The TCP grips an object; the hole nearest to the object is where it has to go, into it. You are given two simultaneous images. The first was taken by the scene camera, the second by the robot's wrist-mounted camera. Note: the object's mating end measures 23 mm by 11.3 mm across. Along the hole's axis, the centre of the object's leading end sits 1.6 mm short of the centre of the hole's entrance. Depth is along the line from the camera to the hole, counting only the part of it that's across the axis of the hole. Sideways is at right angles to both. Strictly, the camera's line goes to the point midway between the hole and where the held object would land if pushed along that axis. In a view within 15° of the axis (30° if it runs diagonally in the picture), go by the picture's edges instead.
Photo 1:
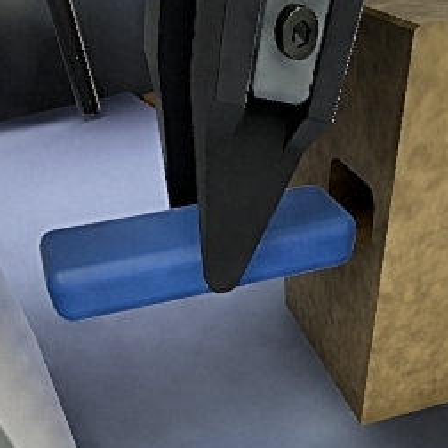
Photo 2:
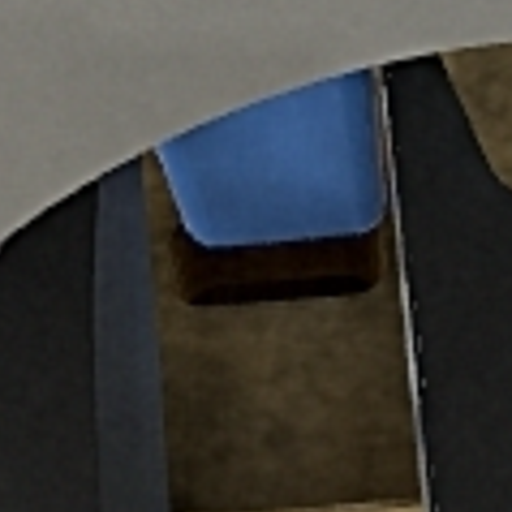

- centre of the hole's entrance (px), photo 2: (275, 253)
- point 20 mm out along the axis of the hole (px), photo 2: (260, 133)
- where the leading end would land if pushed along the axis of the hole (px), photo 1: (344, 220)
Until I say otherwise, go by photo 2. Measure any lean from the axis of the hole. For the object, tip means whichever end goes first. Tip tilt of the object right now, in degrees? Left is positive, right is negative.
-4°
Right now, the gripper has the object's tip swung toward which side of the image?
Right
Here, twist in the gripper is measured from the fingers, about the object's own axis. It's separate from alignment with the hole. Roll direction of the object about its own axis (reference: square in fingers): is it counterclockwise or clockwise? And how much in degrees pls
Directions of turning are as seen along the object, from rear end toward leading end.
clockwise, 1°
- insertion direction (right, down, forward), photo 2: [0.01, 0.71, 0.70]
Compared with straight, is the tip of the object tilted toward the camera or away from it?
The tip is tilted 3° away from the camera.
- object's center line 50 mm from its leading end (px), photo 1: (130, 261)
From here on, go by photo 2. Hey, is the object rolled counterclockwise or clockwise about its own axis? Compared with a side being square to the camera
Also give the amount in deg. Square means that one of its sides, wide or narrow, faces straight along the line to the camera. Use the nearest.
clockwise, 8°
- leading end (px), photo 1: (338, 221)
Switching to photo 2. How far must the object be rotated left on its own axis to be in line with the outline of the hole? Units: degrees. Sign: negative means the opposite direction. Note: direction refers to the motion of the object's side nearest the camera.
-1
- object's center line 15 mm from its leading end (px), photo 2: (270, 130)
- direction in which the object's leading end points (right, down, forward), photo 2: [0.08, 0.66, 0.75]
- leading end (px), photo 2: (289, 213)
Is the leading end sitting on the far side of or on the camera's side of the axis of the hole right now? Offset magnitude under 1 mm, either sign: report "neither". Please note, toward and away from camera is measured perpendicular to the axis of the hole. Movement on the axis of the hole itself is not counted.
far side
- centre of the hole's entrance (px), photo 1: (349, 203)
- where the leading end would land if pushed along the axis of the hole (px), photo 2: (290, 221)
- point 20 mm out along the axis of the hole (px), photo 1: (265, 221)
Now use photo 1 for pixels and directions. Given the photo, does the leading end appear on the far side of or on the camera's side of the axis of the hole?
far side
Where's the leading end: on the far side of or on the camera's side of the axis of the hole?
far side
